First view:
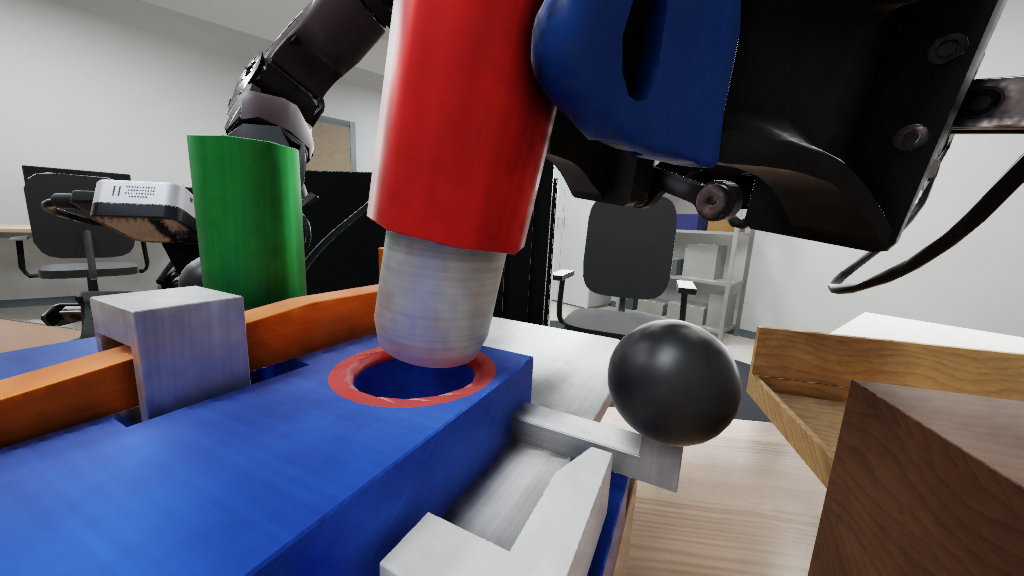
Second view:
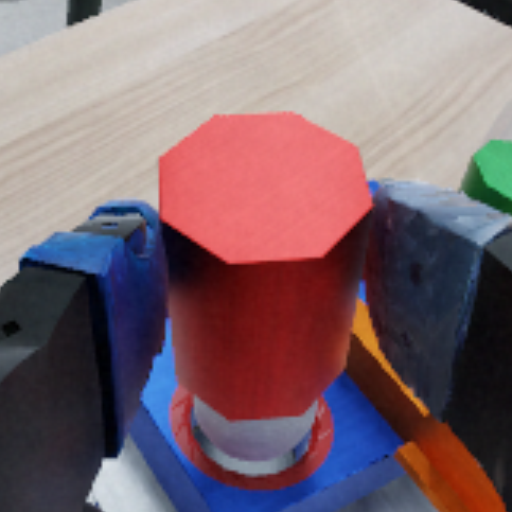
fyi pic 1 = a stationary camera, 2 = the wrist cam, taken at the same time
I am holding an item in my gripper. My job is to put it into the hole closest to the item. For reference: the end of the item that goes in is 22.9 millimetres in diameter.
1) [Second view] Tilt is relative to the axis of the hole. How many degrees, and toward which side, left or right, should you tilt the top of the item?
7 degrees, right

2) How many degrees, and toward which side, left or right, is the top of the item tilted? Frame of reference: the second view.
7 degrees, left

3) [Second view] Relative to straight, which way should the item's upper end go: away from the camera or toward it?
Its upper end should go away from the camera.

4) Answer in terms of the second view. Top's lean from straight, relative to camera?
9° toward the camera.

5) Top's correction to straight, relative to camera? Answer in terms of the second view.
9° away from the camera.

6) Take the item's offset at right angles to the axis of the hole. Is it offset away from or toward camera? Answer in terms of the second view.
Toward

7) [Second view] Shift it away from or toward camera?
Away
